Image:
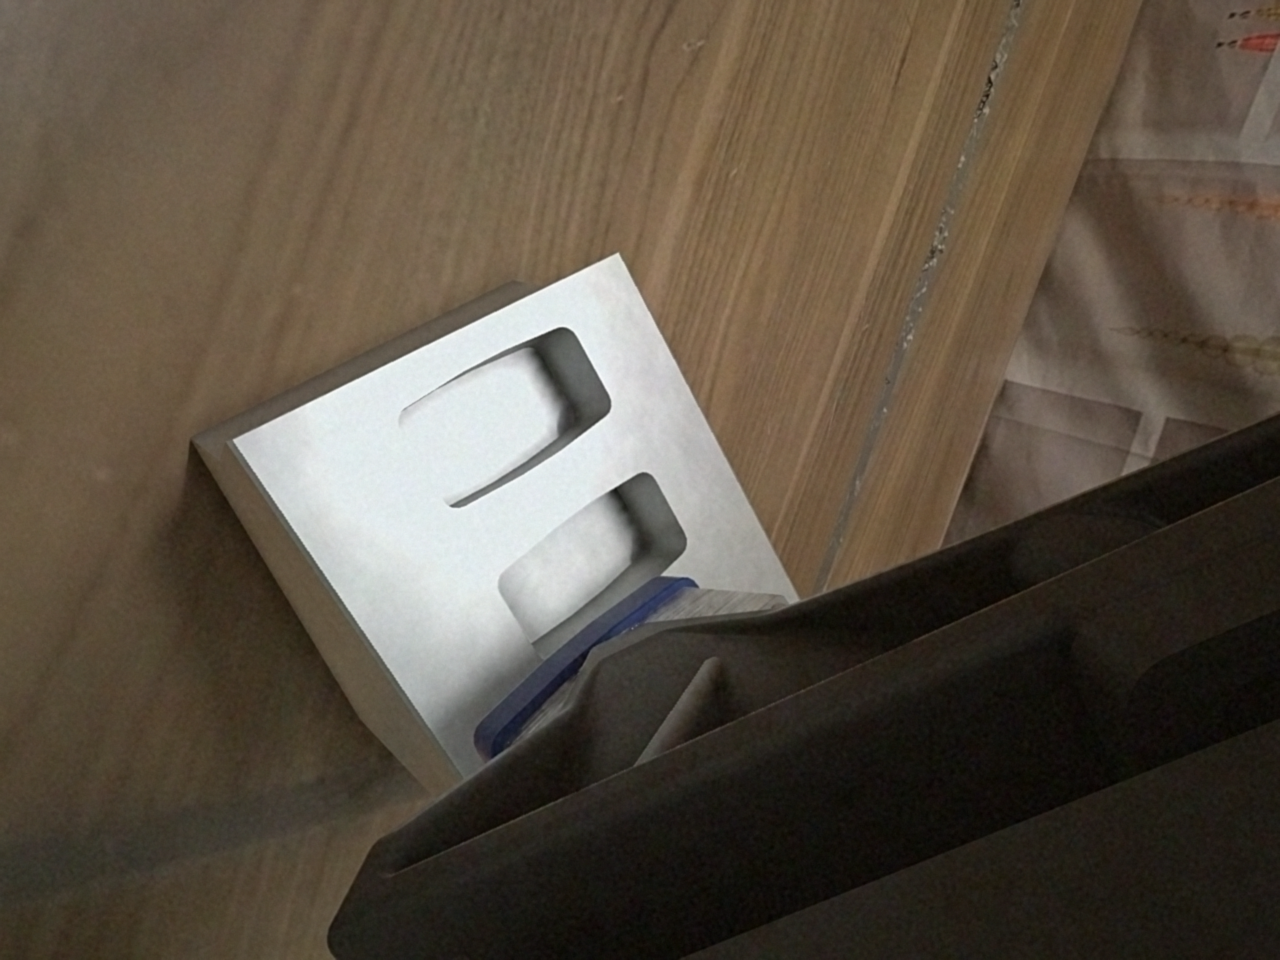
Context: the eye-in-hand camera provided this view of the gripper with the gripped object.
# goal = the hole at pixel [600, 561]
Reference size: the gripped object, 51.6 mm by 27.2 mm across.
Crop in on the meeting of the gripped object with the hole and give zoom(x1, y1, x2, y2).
zoom(260, 280, 940, 960)
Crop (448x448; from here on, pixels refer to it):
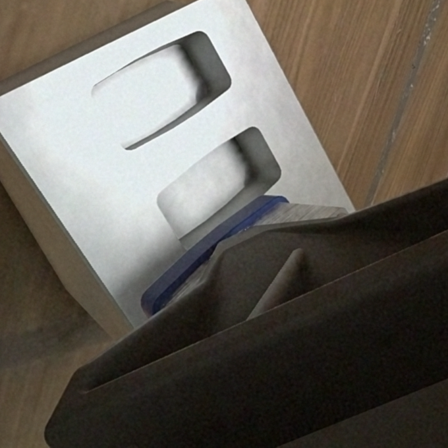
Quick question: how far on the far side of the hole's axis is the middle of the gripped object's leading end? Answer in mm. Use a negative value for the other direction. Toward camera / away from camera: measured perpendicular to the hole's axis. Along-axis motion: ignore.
-11.7
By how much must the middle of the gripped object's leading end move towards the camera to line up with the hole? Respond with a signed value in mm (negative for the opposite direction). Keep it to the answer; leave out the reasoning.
-11.7
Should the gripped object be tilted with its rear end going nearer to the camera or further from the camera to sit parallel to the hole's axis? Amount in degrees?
1° further
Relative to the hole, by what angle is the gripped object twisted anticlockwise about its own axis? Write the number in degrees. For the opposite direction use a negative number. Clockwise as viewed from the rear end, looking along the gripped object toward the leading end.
0
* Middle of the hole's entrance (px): (224, 185)
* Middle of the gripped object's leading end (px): (223, 271)
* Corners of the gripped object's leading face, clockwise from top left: (131, 294), (261, 187), (298, 252), (180, 367)
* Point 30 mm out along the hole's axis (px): (268, 185)
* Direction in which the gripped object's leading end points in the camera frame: [-0.52, 0.08, 0.85]
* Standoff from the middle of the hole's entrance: 29.5 mm
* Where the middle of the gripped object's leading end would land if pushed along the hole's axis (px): (183, 258)
